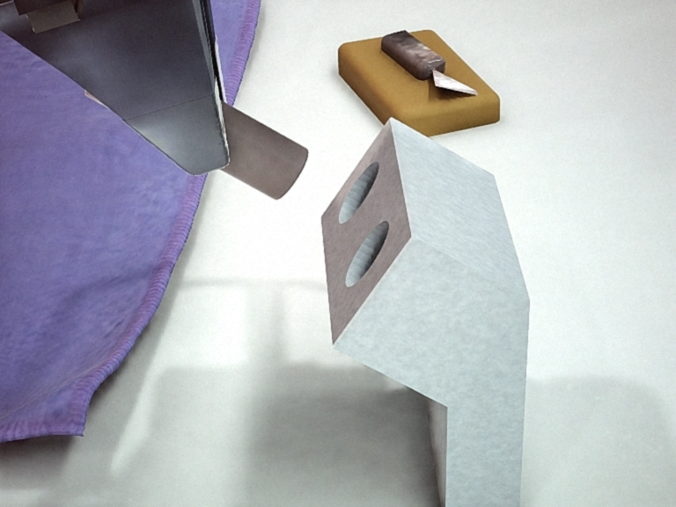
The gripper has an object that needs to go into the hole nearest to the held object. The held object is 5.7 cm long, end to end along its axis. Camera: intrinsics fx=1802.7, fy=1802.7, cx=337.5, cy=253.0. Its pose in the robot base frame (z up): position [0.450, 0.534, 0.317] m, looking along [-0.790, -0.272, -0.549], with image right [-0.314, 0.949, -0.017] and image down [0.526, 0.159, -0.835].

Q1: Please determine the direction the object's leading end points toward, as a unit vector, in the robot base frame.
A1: [-0.28, 0.78, -0.56]

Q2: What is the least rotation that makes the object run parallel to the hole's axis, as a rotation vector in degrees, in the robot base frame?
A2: [1, 0, -1]

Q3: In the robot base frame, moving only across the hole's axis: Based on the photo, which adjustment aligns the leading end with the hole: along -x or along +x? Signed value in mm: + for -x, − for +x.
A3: +3.1

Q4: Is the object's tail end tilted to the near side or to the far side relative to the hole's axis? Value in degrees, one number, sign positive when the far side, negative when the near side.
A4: -1.5
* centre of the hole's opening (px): (358, 192)
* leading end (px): (292, 175)
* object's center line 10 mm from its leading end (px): (259, 157)
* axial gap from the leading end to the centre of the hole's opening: 18.2 mm
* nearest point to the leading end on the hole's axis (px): (299, 160)
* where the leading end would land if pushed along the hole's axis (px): (351, 207)
